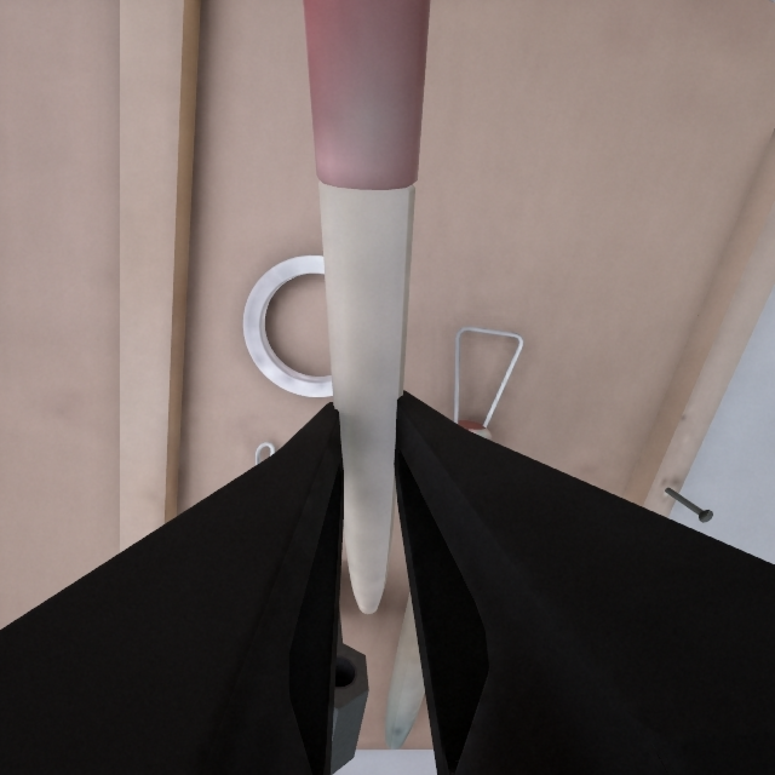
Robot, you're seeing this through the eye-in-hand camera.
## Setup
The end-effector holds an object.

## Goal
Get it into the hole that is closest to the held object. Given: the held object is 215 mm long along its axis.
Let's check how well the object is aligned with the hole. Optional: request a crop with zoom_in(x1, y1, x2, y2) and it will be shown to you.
zoom_in(200, 410, 480, 690)
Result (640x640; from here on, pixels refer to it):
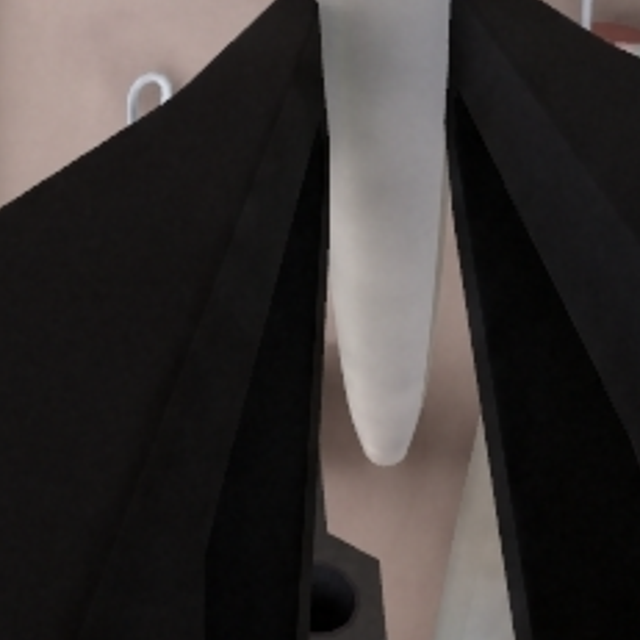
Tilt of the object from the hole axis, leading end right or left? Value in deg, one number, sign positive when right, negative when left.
+5.8
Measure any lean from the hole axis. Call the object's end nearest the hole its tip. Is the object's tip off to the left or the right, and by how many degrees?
The right, 5.8°
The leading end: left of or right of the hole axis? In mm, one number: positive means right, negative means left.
+7.1
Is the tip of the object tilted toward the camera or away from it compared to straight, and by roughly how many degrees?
Away from the camera, 23.5°
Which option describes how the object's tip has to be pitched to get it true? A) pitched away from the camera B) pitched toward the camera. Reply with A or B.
B
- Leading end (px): x=385, y=449
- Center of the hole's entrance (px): x=315, y=597
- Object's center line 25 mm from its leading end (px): x=384, y=382
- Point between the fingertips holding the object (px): x=382, y=20
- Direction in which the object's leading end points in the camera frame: [-0.03, 0.78, 0.63]
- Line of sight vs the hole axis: 36.9°
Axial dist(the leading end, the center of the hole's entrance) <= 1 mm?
No
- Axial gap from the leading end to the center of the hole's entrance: 35.4 mm
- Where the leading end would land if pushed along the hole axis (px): x=354, y=601
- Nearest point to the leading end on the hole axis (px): x=344, y=445
